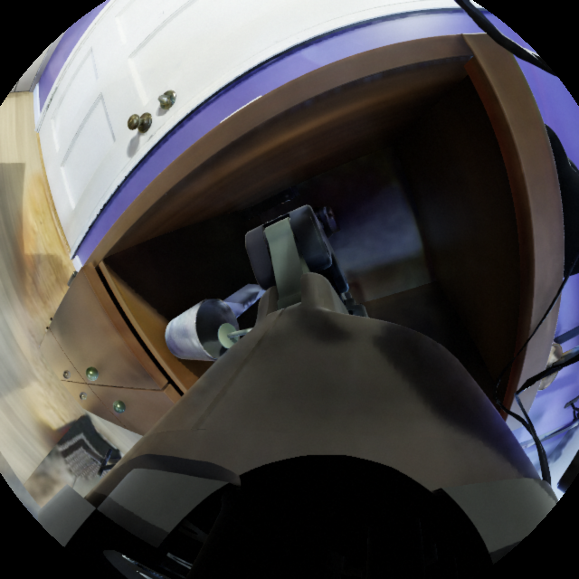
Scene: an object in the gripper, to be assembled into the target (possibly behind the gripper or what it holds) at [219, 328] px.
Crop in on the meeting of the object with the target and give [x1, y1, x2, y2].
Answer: [160, 230, 310, 380]
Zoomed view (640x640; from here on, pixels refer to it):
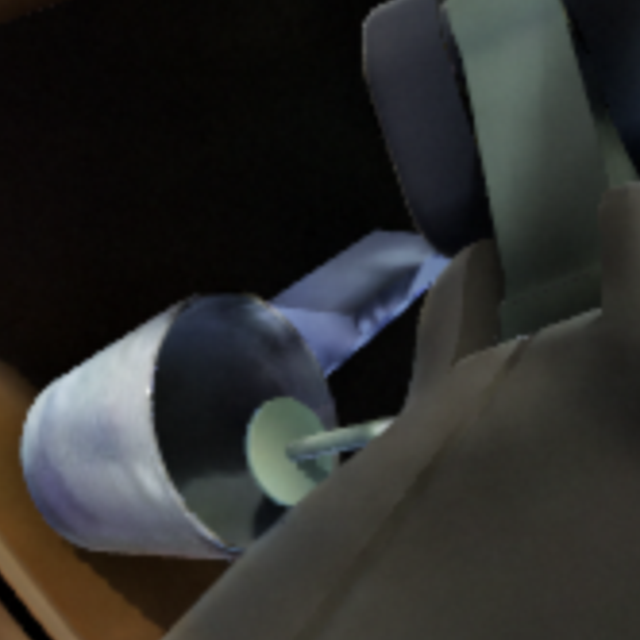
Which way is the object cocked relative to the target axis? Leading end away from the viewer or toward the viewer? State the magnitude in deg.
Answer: 6° away
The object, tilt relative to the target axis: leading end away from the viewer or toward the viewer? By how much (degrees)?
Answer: 6° away
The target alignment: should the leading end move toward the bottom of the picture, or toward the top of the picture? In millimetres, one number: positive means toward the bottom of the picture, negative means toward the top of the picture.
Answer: -9
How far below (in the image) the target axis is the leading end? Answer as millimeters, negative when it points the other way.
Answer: +9
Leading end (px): (287, 452)
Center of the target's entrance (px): (252, 421)
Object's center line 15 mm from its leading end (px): (329, 443)
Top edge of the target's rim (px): (222, 295)
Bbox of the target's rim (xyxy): [153, 295, 336, 550]
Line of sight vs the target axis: 47°
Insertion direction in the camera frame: [-0.87, 0.28, 0.41]
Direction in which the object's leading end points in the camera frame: [-0.82, 0.27, 0.50]
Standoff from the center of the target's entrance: 10 mm
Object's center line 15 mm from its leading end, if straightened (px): (334, 441)
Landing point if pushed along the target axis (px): (258, 459)
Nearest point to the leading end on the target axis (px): (281, 413)
